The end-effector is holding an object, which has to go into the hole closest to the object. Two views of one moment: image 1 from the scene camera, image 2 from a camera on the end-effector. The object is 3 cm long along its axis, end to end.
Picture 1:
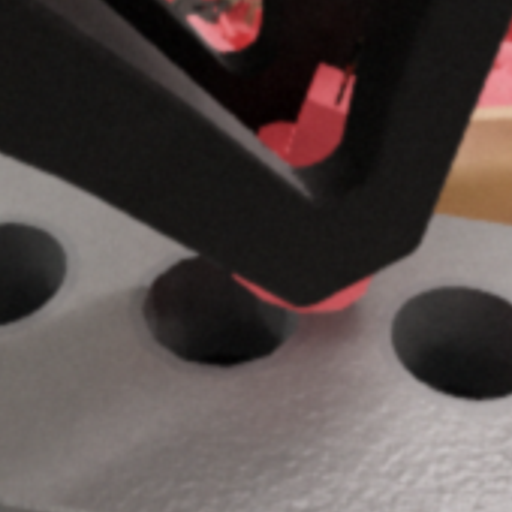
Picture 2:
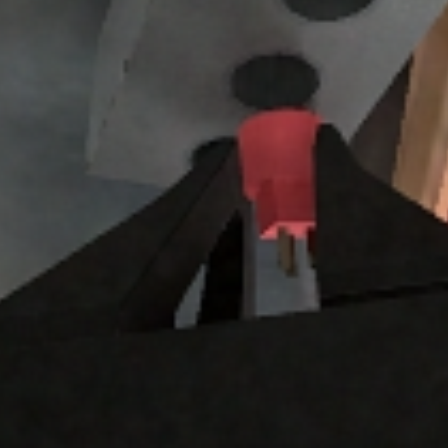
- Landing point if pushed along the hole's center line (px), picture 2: (279, 107)
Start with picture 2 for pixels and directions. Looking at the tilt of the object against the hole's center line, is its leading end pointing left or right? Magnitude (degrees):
Left, 2°
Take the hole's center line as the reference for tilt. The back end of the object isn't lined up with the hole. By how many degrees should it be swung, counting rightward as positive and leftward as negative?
-2°
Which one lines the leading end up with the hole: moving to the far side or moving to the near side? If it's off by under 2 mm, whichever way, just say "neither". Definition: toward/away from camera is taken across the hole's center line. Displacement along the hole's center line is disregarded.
Near side
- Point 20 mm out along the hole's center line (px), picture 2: (280, 169)
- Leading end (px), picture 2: (280, 124)
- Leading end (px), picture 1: (291, 265)
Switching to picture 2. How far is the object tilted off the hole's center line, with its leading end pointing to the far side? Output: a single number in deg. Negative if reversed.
-15
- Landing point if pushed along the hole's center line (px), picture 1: (289, 291)
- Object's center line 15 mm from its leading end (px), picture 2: (288, 196)
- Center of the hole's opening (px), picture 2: (274, 83)
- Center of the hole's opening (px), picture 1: (222, 305)
